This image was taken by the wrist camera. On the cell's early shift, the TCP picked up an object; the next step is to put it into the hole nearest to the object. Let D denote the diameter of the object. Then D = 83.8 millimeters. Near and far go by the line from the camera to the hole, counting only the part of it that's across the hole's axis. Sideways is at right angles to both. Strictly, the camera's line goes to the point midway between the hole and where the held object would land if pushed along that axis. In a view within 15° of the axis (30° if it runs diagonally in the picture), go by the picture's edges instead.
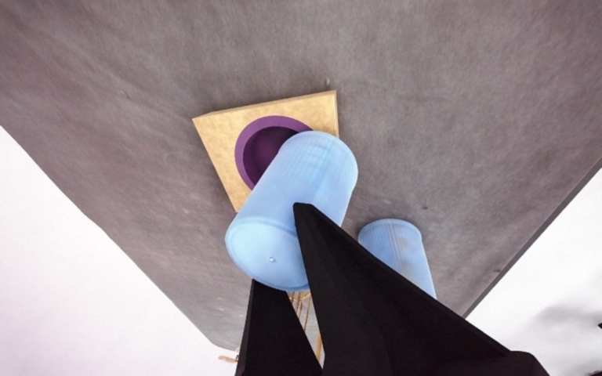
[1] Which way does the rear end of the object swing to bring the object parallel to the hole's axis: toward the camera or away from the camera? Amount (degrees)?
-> Away, 0.3°
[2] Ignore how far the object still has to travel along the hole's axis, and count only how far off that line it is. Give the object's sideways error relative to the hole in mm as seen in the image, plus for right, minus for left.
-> +33 mm
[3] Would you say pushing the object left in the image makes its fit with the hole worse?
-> No
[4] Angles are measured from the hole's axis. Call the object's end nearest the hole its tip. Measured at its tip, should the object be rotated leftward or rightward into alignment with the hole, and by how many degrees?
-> Leftward, 4.8°
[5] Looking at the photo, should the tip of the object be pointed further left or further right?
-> It should be pointed further left.
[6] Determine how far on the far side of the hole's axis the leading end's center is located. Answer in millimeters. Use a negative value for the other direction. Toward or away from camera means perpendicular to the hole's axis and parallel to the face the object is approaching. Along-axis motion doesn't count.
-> -14
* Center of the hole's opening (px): (281, 167)
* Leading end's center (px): (314, 172)
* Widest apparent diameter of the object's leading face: 83 px
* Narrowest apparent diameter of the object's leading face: 73 px
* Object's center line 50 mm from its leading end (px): (301, 200)
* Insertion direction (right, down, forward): [0.20, -0.55, 0.81]
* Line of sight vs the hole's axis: 32.8°
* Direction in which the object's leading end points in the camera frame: [0.27, -0.51, 0.82]
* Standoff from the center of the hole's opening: 4 mm
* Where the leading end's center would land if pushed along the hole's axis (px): (315, 170)
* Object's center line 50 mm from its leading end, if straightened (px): (305, 202)
